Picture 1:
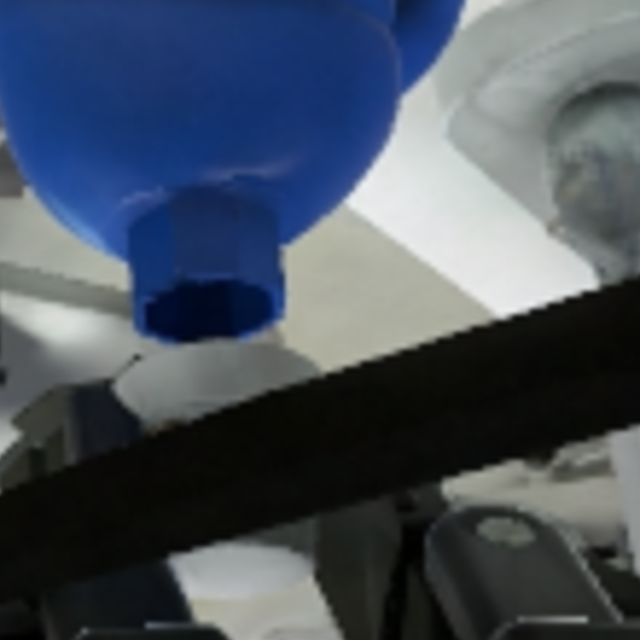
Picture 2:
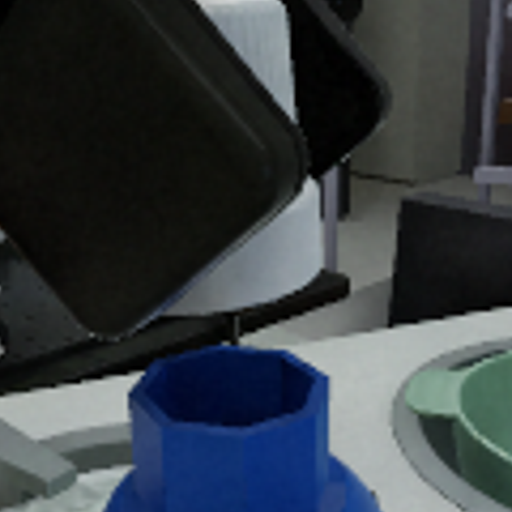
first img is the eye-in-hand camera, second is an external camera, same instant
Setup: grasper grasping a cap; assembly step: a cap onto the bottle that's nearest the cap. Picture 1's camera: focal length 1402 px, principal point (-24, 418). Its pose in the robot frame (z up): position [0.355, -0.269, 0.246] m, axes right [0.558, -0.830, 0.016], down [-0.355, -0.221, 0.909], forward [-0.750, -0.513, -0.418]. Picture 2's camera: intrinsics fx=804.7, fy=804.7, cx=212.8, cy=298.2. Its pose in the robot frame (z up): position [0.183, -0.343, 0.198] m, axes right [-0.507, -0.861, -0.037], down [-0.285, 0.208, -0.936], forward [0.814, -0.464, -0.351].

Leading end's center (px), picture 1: (217, 385)
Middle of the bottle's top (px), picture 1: (208, 312)
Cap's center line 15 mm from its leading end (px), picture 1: (226, 504)
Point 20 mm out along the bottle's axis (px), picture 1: (223, 460)
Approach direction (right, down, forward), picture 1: [-0.02, -0.91, 0.42]
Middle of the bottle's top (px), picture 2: (230, 385)
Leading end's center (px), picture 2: (186, 266)
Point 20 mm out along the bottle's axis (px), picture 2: (223, 185)
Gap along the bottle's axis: 12.1 mm
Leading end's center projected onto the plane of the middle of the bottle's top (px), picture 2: (192, 381)
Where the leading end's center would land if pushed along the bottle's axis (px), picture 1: (208, 297)

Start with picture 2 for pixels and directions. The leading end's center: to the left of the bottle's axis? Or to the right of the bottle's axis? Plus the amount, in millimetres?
Left, 3.7 mm

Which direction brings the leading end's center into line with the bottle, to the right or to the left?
Right

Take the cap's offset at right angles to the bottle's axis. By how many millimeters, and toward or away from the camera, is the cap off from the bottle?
1.2 mm away from the camera.

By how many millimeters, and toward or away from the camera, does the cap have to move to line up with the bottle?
1.2 mm toward the camera.
